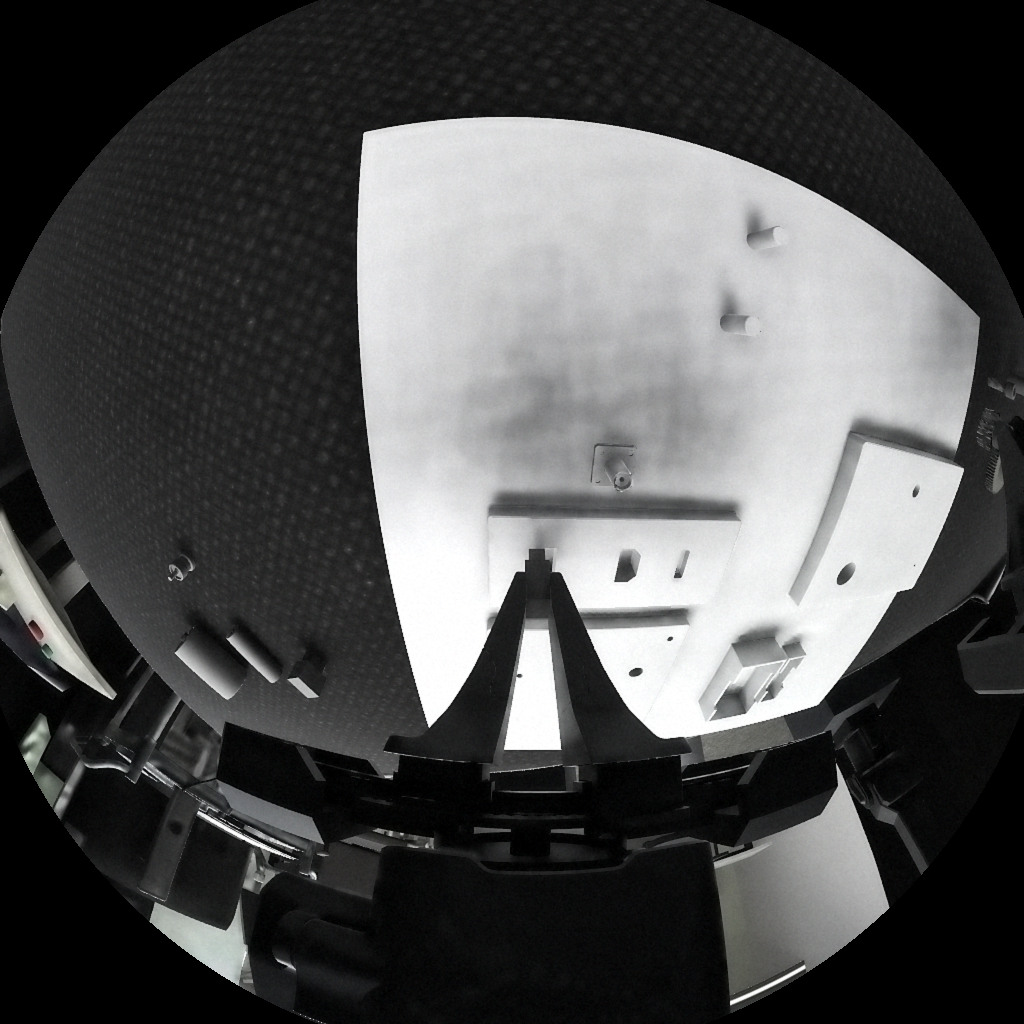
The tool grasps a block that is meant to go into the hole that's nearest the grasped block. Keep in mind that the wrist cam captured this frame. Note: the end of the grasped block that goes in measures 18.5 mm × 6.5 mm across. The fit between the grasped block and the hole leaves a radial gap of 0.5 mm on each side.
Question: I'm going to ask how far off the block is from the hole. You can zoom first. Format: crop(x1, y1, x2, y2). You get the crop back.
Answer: crop(470, 490, 610, 630)
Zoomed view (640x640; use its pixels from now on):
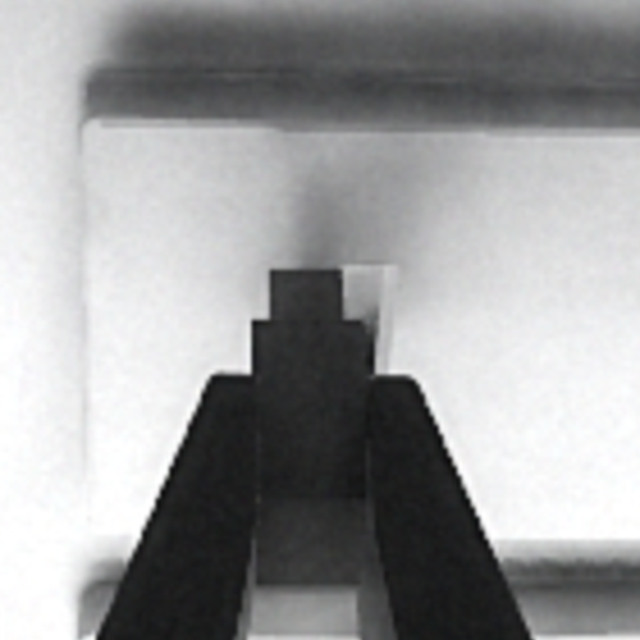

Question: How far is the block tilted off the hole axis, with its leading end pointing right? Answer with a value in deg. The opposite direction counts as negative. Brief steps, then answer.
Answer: Leading end at (304, 351)
20 mm back along its center line: (308, 496)
If it were straight, that would be at (314, 495)
The difference has a component of 5.2 px left
At about 12.11 px/mm, that's 5.2 / 12.11 = 0.4 mm
Its tail end leans asin(0.4 / 20) = 1° that way, so its leading end points right
So: +1

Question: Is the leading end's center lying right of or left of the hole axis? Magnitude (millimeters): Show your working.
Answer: Leading end at (304, 351), hole at (352, 349)
Gap along the axis ≈ 5.6 mm
Pushed straight in, it lands at (302, 316)
Its miss has a component of 46.8 px left
Scale that way ≈ 10.48 px/mm
Offset = 46.8 / 10.48 = 4.5 mm
So: Left, 4.5 mm

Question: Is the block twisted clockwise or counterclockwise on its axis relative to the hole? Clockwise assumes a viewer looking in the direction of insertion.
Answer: Counterclockwise

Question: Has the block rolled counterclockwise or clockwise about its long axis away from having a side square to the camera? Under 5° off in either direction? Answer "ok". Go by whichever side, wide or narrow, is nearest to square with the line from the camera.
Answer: ok

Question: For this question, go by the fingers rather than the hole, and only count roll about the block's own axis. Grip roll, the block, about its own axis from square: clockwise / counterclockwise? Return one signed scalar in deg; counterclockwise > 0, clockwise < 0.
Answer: +2

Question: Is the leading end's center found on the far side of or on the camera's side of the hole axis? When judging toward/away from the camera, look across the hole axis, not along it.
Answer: Camera's side

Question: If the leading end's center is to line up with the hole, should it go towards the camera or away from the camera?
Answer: Away

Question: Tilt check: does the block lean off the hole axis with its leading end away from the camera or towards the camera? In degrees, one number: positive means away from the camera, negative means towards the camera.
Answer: 0

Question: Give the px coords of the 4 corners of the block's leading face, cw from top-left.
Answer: (268, 269), (341, 268), (338, 428), (269, 428)

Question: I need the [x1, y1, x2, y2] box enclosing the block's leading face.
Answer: [268, 268, 341, 428]

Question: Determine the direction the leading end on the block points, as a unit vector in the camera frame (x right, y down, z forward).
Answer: [0.03, -0.48, 0.88]

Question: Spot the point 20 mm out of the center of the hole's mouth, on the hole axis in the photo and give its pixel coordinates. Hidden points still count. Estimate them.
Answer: (366, 486)
